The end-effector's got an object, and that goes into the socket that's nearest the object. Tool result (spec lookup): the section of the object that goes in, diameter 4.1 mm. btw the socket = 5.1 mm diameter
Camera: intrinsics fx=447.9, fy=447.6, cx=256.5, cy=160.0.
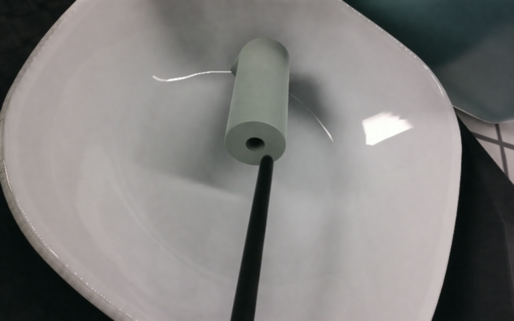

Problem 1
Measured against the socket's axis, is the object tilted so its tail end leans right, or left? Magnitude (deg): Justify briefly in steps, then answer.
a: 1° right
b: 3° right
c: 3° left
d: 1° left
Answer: Leading end at [267, 157]
30 mm back along its center line: [253, 251]
If it were straight, that would be at [260, 254]
The difference has a component of 7.5 px left
At about 4.55 px/mm, that's 7.5 / 4.55 = 1.6 mm
Its tail end leans asin(1.6 / 30) = 3° that way, so its leading end points right
Answer: c
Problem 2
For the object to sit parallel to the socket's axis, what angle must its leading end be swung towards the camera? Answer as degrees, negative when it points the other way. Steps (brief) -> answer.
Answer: Leading end at [267, 157]
30 mm back along its center line: [253, 251]
If it were straight, that would be at [260, 254]
The difference has a component of 2.1 px towards the camera
At about 2.49 px/mm, that's 2.1 / 2.49 = 0.8 mm
Its tail end leans asin(0.8 / 30) = 2° that way, so its leading end points away from the camera
Answer: 2
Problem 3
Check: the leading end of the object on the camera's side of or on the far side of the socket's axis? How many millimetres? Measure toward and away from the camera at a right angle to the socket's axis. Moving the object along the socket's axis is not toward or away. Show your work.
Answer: Leading end at [267, 157], socket at [255, 144]
Gap along the axis ≈ 2.8 mm
Pushed straight in, it lands at [268, 150]
Its miss has a component of 4.6 px away from the camera
Scale that way ≈ 2.66 px/mm
Offset = 4.6 / 2.66 = 1.7 mm
Answer: far side, 1.7 mm
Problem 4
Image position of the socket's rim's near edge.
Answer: [255, 137]
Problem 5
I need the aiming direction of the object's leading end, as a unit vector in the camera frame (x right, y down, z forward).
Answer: [0.13, -0.69, 0.71]
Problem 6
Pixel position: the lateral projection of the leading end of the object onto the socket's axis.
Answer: [254, 151]
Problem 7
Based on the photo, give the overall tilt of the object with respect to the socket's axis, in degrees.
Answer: 4°
